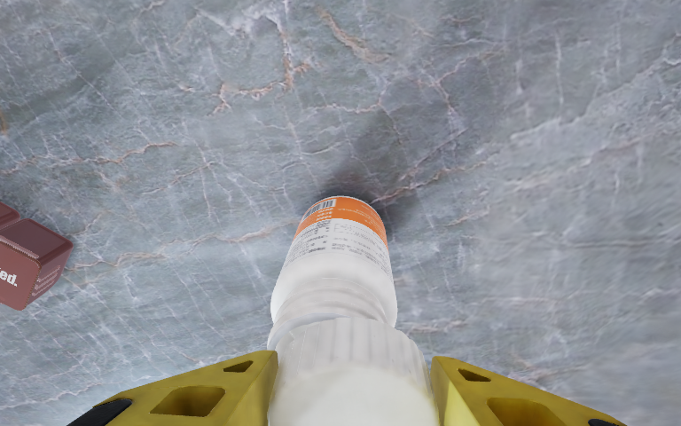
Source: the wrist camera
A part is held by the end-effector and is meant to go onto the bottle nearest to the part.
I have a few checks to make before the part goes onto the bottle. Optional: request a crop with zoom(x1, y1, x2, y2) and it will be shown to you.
zoom(200, 116, 510, 426)
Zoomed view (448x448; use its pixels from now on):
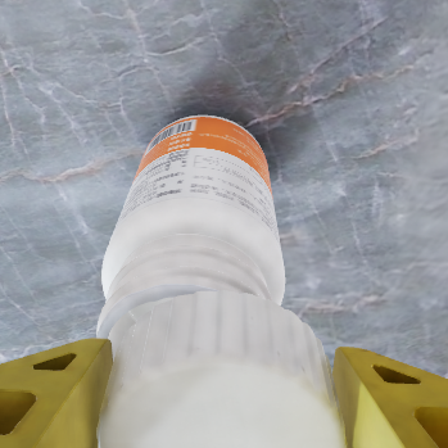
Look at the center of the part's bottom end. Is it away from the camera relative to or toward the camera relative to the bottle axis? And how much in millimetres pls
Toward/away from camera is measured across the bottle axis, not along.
2.0 mm away
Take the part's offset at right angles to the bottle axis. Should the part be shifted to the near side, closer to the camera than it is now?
Yes
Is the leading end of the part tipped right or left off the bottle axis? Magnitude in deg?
0.0 degrees
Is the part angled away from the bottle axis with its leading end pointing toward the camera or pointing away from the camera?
away
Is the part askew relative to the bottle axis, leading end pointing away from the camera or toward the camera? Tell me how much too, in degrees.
3.7 degrees away
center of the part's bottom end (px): (221, 378)
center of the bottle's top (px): (184, 359)
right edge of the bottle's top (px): (277, 366)
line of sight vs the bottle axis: 49.6 degrees
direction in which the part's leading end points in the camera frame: [0.05, -0.35, 0.94]
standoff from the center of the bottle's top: 2.2 mm
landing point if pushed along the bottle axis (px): (221, 369)
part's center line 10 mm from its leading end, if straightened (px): (220, 429)
